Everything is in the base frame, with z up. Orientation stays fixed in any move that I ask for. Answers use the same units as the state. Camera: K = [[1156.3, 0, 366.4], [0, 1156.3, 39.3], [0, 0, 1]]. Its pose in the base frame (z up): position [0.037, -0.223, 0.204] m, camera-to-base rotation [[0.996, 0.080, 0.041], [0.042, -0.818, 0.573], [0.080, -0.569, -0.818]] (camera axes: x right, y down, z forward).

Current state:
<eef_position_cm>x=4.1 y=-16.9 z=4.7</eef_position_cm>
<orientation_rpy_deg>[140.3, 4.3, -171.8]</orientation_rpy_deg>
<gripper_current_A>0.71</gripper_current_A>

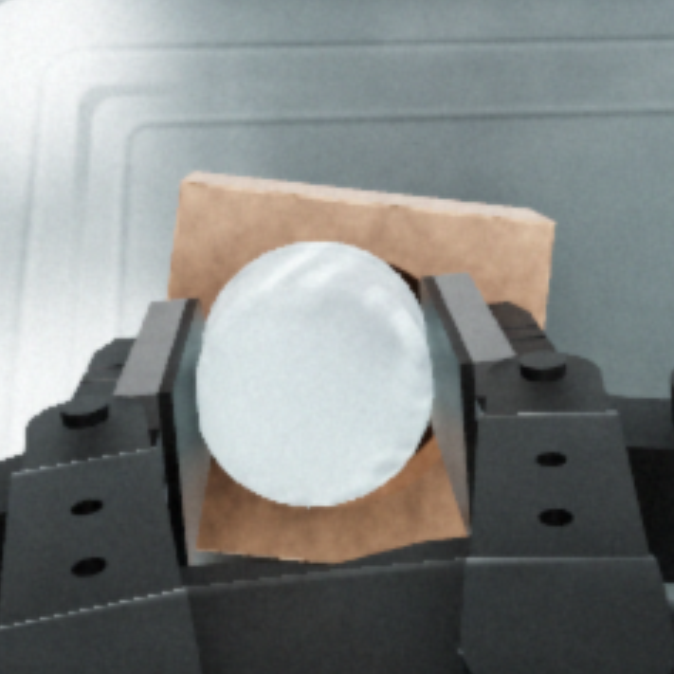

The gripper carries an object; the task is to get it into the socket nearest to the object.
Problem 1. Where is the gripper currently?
x=4.1 y=-16.9 z=4.7
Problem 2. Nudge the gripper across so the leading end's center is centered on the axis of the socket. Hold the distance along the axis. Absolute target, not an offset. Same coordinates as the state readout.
x=4.6 y=-17.3 z=4.4
